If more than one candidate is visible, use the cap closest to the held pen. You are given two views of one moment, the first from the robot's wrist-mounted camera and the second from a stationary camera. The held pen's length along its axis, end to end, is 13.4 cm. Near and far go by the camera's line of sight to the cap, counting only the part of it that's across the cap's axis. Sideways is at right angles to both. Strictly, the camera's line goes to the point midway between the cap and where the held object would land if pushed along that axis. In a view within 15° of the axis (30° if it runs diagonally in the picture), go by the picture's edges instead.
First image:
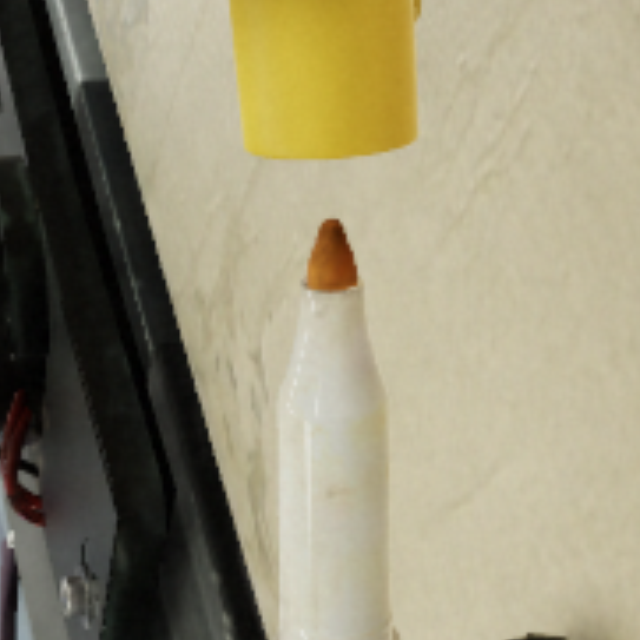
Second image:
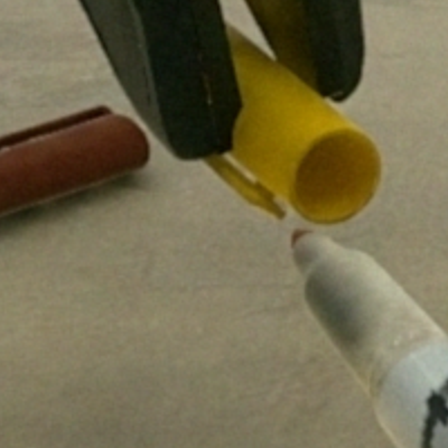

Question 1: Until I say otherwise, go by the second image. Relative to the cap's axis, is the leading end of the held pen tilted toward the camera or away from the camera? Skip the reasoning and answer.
Away
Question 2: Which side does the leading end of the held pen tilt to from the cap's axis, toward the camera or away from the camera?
Away
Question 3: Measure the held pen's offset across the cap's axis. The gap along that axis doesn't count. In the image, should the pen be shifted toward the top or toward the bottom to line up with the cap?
Toward the top
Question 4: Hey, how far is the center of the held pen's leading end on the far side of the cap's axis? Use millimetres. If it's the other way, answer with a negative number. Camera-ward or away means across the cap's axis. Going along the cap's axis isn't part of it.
-3.8
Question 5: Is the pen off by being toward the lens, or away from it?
Toward the lens, 3.8 mm.
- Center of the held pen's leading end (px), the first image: (331, 219)
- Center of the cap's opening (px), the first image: (331, 142)
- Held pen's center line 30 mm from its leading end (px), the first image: (336, 599)
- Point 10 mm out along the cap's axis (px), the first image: (343, 295)
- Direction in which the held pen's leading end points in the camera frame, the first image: [-0.01, -0.83, -0.55]
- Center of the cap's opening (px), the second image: (335, 177)
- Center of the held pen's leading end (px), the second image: (297, 234)
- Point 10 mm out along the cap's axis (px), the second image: (380, 215)
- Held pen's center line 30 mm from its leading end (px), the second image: (411, 370)
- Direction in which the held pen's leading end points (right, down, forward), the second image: [-0.42, -0.41, 0.81]
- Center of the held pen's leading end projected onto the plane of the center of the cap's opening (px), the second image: (268, 206)
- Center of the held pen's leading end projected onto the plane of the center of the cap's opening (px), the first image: (324, 119)
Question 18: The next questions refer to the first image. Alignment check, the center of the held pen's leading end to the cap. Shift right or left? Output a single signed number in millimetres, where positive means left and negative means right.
-0.4
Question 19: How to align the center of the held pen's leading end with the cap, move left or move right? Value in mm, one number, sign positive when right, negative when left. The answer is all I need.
0.4
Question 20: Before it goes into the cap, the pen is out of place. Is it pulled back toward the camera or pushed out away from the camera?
Pushed out
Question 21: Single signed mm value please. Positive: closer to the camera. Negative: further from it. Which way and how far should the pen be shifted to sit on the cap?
7.8
